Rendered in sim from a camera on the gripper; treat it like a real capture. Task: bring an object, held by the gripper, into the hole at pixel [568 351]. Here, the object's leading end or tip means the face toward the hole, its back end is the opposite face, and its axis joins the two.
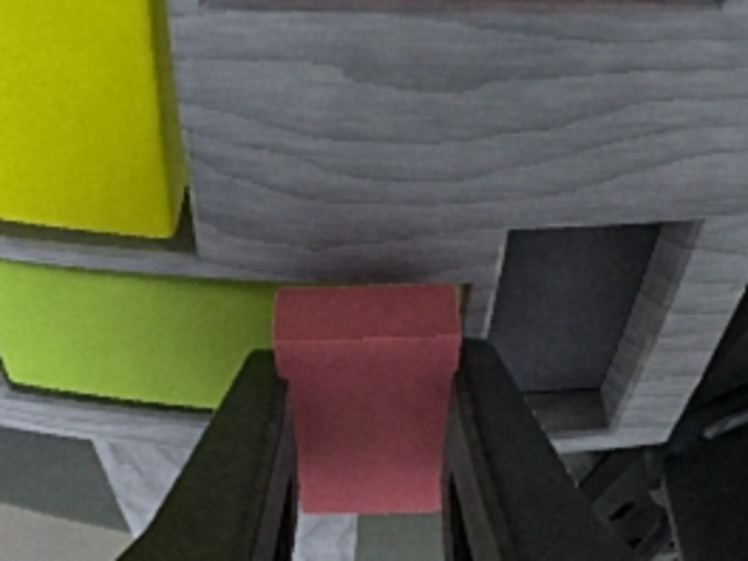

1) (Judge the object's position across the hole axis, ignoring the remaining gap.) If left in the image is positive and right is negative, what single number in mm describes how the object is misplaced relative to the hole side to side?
+24.9 mm
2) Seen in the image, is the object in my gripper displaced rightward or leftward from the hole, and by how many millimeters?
Leftward, 24.9 mm
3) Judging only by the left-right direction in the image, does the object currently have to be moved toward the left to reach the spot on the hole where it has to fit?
No
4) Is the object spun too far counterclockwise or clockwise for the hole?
Counterclockwise
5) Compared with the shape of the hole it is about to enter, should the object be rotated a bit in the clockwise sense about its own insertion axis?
Yes
